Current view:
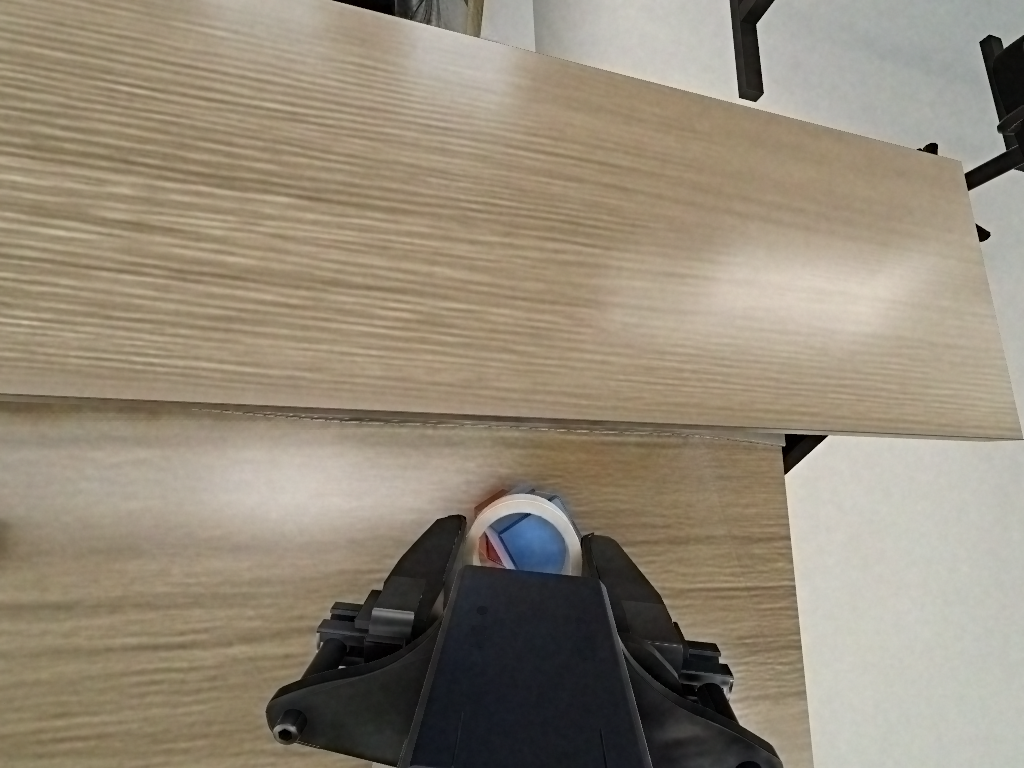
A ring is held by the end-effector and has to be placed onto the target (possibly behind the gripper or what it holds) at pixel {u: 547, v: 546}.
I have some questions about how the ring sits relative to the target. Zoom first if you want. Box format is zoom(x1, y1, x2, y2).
zoom(410, 400, 670, 660)
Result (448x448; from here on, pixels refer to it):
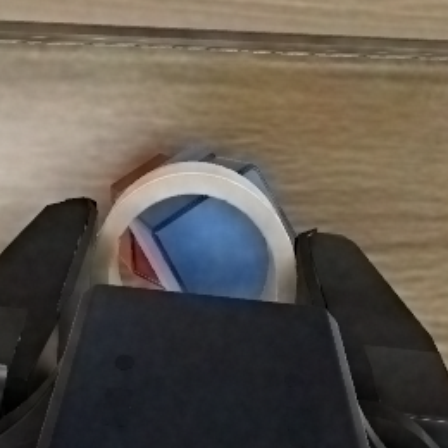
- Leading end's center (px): (193, 258)
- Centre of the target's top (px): (236, 252)
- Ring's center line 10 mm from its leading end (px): (192, 272)
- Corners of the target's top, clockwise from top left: (147, 231), (255, 159), (320, 273), (215, 352)
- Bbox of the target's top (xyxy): [147, 159, 320, 352]
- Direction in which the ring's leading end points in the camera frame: [0.03, 0.12, 0.99]
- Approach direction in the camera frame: [-0.22, 0.19, 0.96]
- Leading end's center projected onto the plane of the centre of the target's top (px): (186, 252)

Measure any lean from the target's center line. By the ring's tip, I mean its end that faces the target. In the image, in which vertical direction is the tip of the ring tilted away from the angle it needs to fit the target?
Up

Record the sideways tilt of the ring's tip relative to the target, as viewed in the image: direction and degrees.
Right, 14°

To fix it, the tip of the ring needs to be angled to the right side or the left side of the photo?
It needs to be angled to the left side.
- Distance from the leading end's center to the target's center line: 11.6 mm
